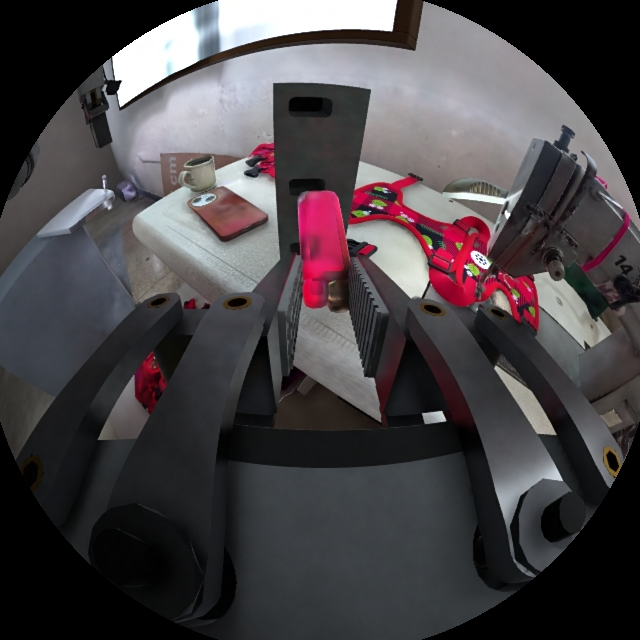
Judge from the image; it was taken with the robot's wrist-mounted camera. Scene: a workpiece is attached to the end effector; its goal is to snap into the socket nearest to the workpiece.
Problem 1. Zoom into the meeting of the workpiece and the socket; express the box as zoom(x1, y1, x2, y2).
zoom(210, 130, 450, 370)
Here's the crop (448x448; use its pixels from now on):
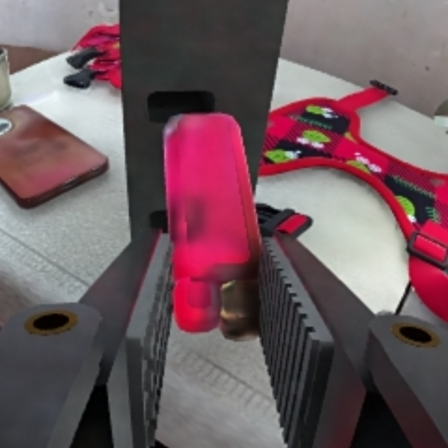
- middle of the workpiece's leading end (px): [199, 122]
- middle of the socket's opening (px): [180, 106]
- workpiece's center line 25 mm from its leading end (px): [206, 178]
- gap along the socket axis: 21 mm
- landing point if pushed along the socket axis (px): [191, 97]

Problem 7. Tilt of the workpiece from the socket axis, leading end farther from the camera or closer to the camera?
closer

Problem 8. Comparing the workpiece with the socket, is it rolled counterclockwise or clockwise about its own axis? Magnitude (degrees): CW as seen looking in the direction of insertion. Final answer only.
3 deg counterclockwise

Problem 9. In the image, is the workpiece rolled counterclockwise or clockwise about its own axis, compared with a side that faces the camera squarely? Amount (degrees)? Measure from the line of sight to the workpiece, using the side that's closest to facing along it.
8 deg clockwise

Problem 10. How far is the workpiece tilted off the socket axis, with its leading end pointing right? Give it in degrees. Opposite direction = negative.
7

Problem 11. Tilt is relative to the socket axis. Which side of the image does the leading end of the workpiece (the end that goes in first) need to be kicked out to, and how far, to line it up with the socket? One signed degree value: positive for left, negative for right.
7°

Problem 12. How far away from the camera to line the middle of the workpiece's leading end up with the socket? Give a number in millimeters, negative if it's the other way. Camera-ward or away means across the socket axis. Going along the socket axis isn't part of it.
2
